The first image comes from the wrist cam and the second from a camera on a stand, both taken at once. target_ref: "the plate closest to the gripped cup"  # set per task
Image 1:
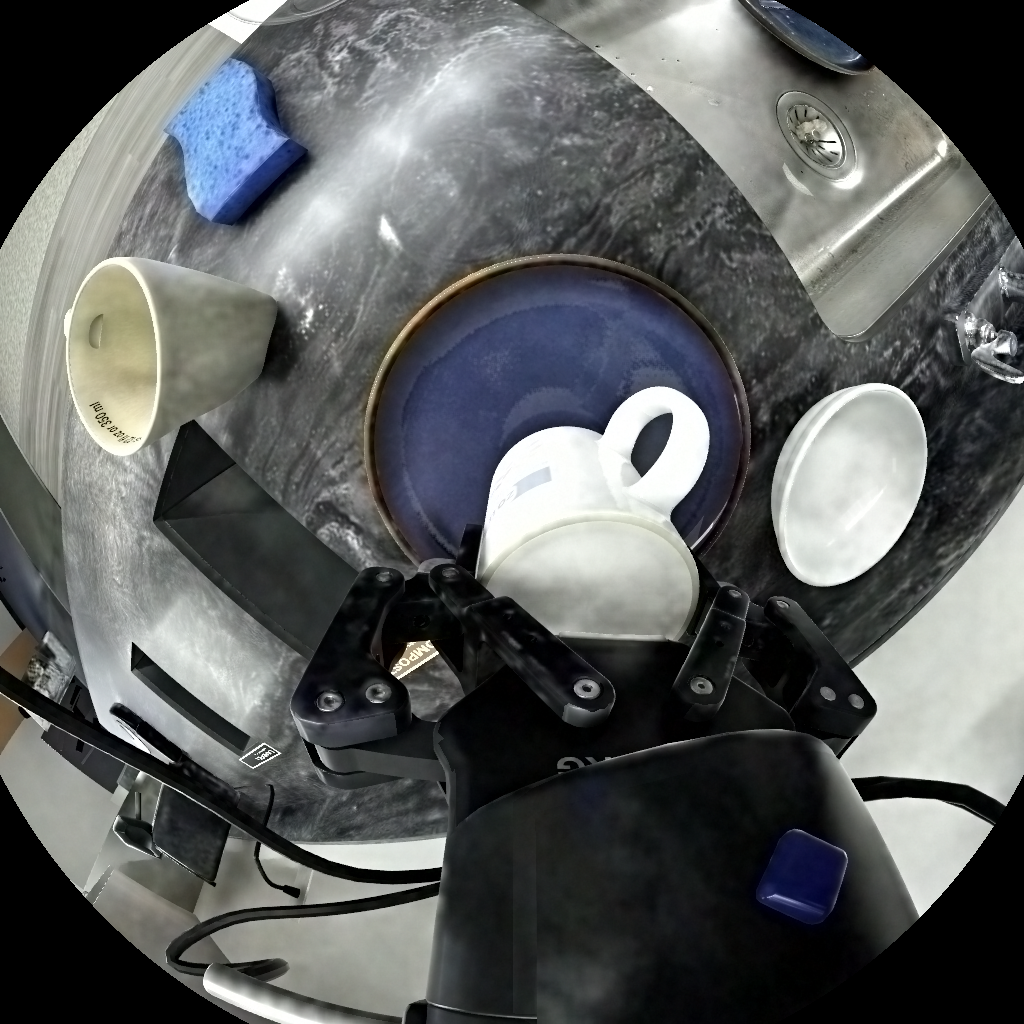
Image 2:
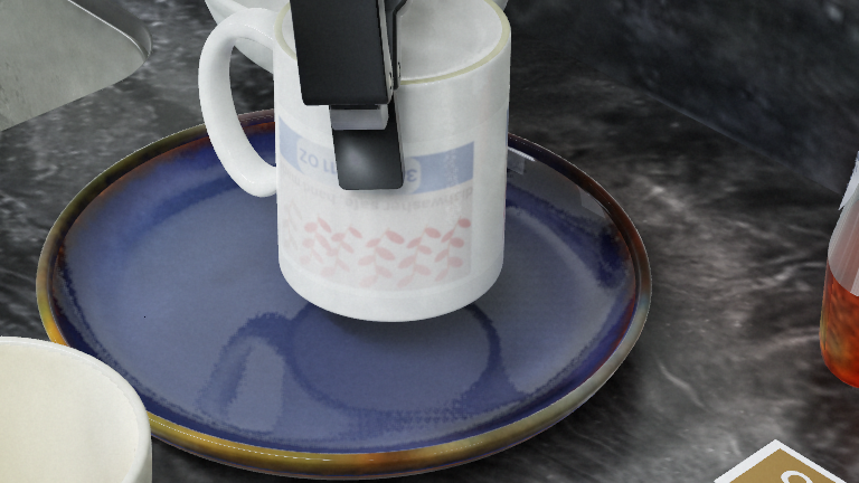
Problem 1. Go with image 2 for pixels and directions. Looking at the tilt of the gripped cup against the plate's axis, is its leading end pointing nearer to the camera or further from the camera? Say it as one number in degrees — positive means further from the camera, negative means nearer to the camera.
-1
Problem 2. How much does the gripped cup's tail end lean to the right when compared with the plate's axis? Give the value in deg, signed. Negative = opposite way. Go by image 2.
0
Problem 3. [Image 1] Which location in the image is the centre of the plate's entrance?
x=563, y=469
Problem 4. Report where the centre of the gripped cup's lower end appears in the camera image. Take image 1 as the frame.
x=564, y=497
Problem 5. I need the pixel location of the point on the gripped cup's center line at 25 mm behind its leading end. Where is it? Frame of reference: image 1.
x=569, y=519
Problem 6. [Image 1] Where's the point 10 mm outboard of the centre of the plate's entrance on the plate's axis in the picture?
x=565, y=476
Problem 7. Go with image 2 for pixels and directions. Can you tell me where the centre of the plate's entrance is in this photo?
x=345, y=261
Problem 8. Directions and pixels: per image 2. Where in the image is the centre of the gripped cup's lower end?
x=391, y=258
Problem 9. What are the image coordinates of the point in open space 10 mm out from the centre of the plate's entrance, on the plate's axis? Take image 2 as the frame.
x=345, y=238
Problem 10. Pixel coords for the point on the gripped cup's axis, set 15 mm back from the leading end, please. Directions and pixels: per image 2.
x=391, y=223
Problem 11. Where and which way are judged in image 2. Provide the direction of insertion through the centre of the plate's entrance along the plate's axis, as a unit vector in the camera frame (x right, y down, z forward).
[-0.02, 0.82, 0.57]
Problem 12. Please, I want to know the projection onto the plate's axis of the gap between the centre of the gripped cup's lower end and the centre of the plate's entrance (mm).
1.0
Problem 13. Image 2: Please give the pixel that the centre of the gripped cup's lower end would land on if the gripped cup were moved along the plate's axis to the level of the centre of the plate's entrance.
x=391, y=260
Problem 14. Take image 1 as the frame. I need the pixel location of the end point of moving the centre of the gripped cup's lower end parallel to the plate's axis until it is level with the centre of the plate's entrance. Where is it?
x=564, y=496
